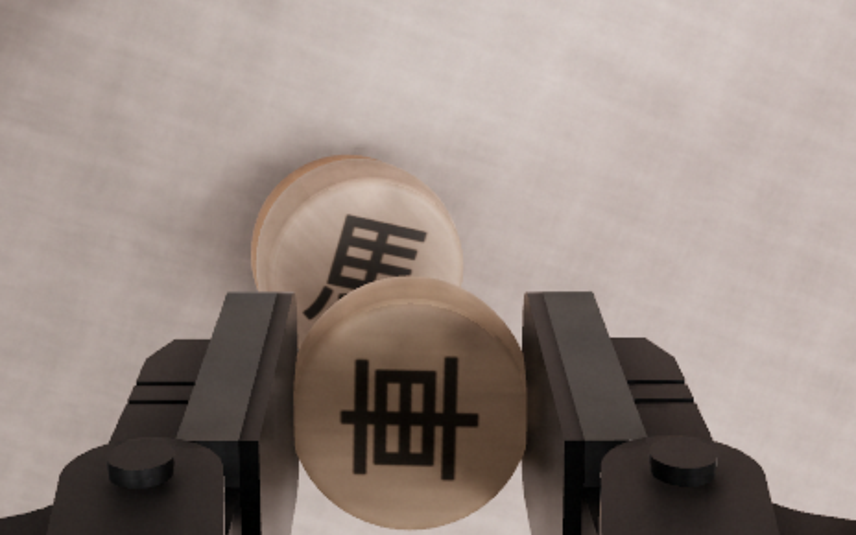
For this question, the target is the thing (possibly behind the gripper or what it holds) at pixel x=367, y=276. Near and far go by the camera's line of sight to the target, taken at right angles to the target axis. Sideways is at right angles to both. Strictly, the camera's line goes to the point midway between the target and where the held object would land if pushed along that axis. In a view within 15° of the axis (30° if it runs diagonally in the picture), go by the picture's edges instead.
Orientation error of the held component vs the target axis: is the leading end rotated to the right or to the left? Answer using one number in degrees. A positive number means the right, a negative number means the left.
8.9
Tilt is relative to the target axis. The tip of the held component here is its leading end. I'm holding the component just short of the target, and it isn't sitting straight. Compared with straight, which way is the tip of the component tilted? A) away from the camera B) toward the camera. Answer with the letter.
A
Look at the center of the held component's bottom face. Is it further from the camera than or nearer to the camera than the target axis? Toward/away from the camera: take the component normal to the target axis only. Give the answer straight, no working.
Further
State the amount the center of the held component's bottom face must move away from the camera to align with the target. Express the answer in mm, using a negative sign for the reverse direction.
-4.1
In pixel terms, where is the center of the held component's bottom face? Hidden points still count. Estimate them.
(410, 384)
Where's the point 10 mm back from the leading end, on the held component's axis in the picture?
(410, 416)
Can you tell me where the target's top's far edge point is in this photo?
(413, 358)
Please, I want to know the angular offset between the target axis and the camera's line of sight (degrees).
22.2°
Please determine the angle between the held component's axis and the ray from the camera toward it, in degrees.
18.5°
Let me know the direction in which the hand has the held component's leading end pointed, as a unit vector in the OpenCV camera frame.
[0.00, -0.14, 0.99]
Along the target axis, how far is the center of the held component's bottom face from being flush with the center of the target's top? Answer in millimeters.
22.3 mm
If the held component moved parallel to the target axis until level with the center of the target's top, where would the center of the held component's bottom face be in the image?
(370, 311)
